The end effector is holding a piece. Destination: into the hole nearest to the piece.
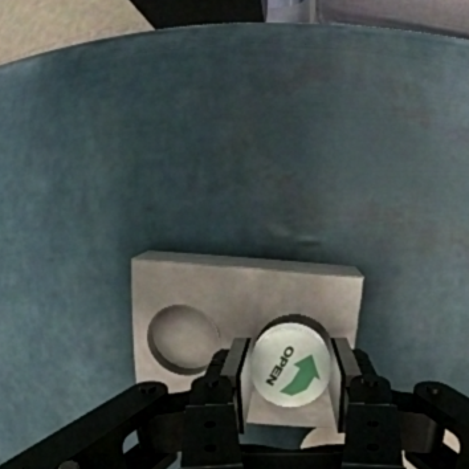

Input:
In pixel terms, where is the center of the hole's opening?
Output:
(293, 351)
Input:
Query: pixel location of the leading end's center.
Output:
(290, 361)
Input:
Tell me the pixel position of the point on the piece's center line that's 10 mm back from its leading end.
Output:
(290, 366)
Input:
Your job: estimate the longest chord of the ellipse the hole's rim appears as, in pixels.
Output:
77 px
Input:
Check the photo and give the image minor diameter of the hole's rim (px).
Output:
71 px
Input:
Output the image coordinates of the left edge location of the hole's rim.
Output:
(255, 351)
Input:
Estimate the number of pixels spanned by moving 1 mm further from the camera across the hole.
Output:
2.0
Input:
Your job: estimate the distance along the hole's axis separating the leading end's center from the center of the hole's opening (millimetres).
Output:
17.1 mm
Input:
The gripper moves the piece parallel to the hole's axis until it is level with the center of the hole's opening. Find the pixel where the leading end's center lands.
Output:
(290, 345)
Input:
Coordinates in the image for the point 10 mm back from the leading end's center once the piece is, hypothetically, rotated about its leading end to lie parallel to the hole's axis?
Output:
(290, 371)
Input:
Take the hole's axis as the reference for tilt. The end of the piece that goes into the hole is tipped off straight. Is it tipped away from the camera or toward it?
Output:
away
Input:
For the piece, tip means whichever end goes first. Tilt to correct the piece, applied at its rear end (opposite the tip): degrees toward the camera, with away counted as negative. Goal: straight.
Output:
-13°
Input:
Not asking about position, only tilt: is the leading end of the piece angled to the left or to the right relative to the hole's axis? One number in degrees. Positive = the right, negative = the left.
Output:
0
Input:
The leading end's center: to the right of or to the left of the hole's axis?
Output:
Left
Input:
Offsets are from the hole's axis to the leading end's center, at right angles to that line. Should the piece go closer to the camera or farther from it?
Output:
Farther
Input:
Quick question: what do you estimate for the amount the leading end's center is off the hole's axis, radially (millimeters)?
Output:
3.1 mm
